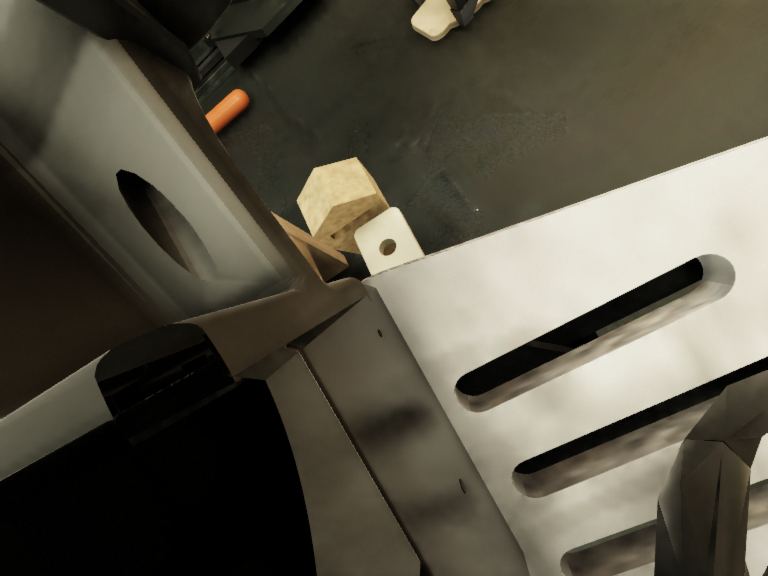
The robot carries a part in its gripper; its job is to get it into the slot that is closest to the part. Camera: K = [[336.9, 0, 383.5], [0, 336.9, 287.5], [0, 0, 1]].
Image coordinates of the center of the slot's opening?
(353, 223)
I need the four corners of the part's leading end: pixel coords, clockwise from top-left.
(353, 230), (393, 204), (397, 209), (358, 234)
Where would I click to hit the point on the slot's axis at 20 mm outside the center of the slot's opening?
(367, 251)
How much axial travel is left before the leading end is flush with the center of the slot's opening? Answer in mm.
4.7 mm
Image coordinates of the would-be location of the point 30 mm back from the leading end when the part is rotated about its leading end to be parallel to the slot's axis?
(398, 261)
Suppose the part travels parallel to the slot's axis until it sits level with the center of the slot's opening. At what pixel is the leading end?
(372, 213)
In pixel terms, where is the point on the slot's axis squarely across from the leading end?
(357, 230)
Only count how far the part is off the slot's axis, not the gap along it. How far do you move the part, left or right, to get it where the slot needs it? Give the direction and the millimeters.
12.2 mm left
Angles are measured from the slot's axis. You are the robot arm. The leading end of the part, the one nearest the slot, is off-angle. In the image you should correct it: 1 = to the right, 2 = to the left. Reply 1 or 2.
2
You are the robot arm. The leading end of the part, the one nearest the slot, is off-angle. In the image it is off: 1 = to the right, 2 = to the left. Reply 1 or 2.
1
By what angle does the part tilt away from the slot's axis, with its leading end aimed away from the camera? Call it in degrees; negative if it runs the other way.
5
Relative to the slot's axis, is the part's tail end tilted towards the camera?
Yes
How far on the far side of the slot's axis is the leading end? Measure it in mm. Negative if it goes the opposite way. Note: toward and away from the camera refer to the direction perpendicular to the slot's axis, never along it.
-0.3
